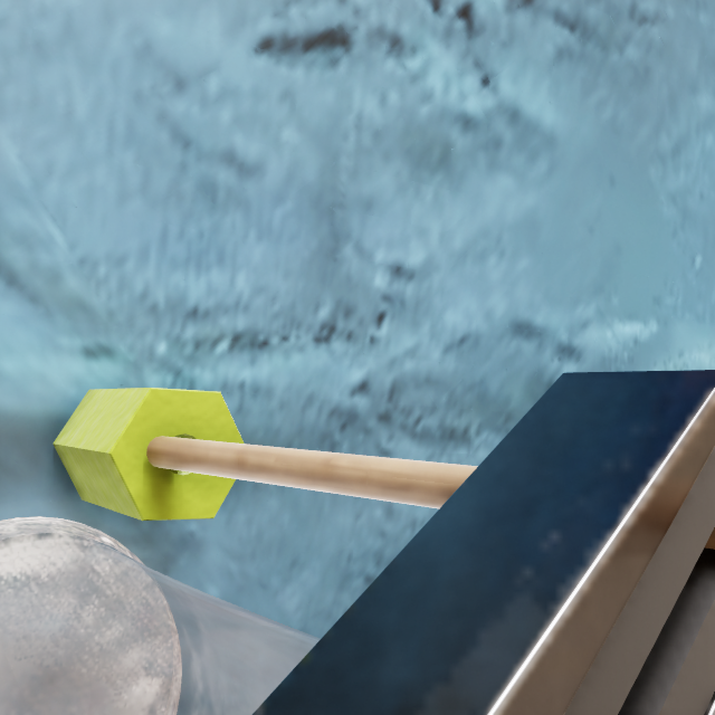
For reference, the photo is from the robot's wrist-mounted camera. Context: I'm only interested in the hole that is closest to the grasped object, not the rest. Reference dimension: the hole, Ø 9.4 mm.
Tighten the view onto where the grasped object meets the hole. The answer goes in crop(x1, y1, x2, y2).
crop(80, 360, 230, 510)
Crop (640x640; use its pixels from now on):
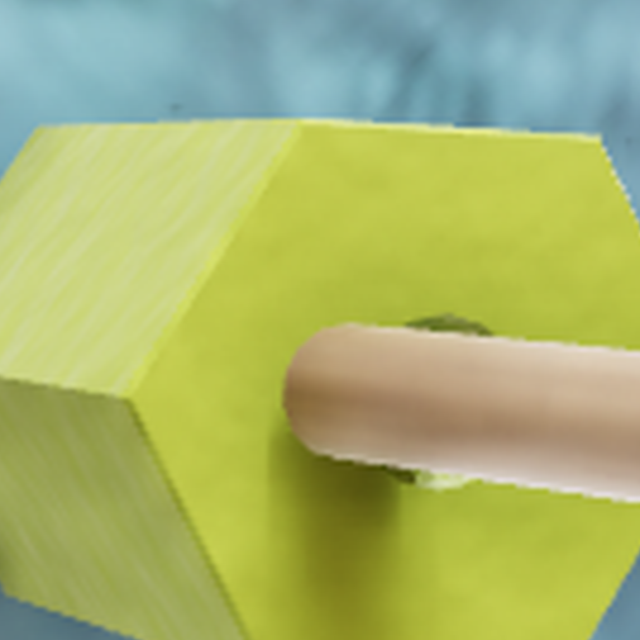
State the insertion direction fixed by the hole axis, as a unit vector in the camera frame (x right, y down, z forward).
[-0.56, 0.04, 0.83]
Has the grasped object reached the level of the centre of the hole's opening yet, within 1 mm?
yes
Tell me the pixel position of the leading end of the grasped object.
(337, 390)
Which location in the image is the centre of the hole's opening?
(441, 402)
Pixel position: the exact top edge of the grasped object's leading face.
(348, 323)
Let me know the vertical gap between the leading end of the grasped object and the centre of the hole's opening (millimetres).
1 mm
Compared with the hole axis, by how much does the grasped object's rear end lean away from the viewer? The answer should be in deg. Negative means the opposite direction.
8
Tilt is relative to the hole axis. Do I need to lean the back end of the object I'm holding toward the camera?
Yes.
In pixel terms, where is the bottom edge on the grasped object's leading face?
(326, 456)
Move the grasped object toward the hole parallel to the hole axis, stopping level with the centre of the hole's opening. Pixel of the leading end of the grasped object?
(332, 389)
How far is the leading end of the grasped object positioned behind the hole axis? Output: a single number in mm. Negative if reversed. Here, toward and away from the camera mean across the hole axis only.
-6
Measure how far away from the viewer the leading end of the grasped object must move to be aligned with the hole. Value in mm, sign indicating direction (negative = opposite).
6
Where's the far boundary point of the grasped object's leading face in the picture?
(396, 398)
